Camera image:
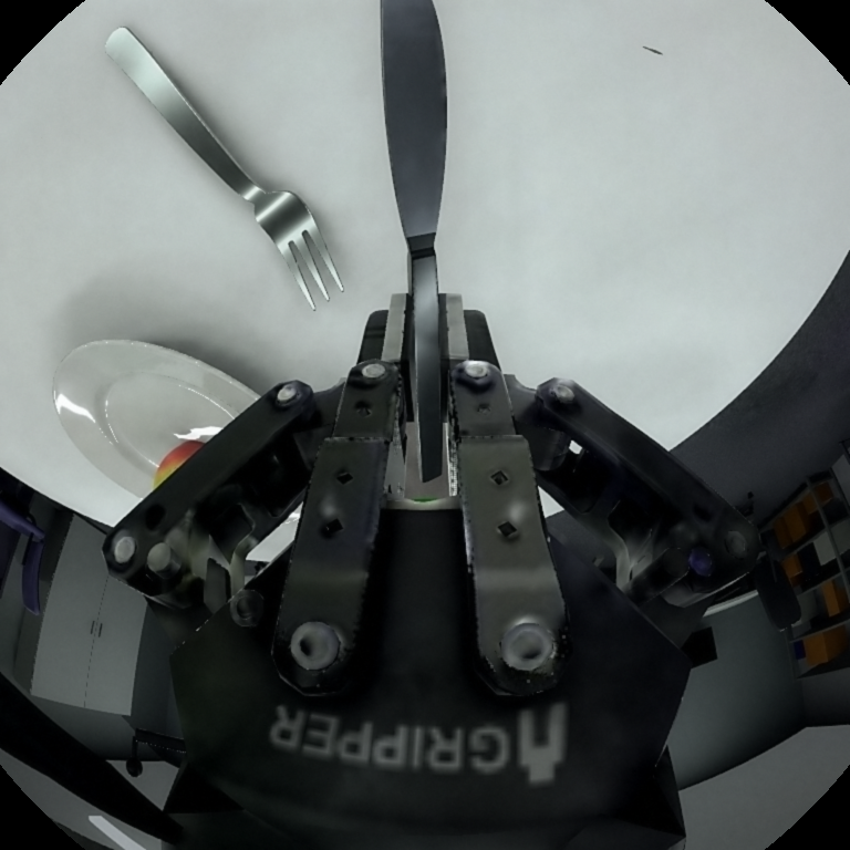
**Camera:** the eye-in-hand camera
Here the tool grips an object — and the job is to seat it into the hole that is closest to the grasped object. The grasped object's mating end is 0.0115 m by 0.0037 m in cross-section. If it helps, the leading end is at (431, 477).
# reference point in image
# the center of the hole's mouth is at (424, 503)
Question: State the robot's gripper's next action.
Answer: Swing the object's back end 5° towards the camera, pivoting on its leading end. Turn it 26° clockwise, as seen from its back end. Shift the object 3.8 mm left. Then guide it straight in.
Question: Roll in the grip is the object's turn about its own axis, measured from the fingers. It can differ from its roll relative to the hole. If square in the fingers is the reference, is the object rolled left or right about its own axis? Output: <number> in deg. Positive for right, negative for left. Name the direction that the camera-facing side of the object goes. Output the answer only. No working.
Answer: +28
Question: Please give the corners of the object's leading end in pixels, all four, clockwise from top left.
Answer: (419, 479), (439, 470), (442, 475), (422, 484)
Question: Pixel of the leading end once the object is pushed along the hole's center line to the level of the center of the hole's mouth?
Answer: (431, 503)
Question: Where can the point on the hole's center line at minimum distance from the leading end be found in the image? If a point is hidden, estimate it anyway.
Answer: (423, 477)
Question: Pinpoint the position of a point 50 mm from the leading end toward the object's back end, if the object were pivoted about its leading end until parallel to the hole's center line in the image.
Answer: (429, 409)
